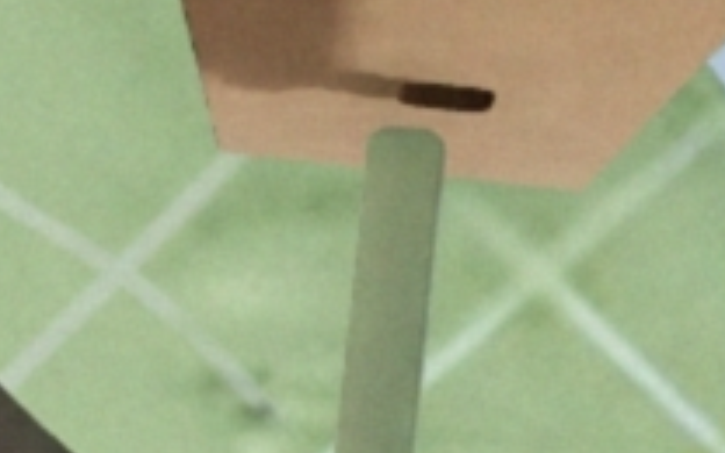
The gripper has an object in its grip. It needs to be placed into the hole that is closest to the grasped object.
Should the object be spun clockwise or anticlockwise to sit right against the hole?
clockwise
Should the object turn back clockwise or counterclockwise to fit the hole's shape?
clockwise
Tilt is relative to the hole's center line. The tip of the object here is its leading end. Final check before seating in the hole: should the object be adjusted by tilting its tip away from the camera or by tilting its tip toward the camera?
It should be adjusted by tilting its tip 11° toward the camera.
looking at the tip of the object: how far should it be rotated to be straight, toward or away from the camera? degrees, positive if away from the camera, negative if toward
-11°
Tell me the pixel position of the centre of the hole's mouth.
(445, 97)
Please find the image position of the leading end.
(408, 139)
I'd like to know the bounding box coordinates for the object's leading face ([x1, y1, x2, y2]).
[366, 122, 448, 155]
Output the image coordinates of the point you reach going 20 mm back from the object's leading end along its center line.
(385, 358)
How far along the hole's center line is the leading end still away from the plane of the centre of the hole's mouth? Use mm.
4 mm
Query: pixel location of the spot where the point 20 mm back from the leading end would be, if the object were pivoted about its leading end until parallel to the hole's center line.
(383, 366)
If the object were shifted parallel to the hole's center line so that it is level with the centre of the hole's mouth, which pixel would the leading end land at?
(413, 89)
